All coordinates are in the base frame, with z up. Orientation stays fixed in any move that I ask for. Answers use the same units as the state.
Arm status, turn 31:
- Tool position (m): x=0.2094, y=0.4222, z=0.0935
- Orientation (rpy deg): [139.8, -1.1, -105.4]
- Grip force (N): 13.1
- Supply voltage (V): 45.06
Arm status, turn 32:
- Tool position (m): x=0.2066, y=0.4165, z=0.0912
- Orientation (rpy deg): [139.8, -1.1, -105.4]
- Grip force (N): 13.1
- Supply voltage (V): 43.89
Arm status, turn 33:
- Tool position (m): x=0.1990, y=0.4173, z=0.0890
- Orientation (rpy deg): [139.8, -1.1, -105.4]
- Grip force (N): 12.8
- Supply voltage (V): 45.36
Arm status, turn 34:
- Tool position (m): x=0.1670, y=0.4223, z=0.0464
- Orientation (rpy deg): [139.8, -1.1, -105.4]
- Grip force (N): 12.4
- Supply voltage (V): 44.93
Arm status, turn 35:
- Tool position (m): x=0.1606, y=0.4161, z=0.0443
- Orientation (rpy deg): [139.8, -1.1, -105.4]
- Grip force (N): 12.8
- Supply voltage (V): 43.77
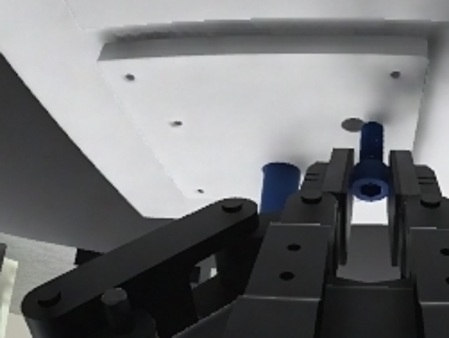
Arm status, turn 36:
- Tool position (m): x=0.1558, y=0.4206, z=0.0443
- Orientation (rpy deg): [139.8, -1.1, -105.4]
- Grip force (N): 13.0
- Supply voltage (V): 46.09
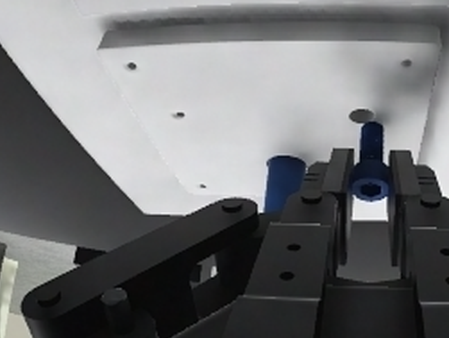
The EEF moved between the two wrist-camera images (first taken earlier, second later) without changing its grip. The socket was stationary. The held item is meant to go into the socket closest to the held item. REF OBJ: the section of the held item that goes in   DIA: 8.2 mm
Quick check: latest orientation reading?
[139.8, -1.1, -105.4]
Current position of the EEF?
x=0.1558, y=0.4206, z=0.0443
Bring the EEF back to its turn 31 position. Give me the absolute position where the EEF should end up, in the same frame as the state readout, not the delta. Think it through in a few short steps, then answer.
Now at x=0.1558, y=0.4206, z=0.0443
Move by x=0.0536, y=0.0016, z=0.0492
x: 0.1558 + 0.0536 = 0.2094
y: 0.4206 + 0.0016 = 0.4222
z: 0.0443 + 0.0492 = 0.0935
Final answer: x=0.2094, y=0.4222, z=0.0935
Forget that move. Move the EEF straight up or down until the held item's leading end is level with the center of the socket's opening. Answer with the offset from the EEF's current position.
x=0.0000, y=0.0000, z=-0.0024
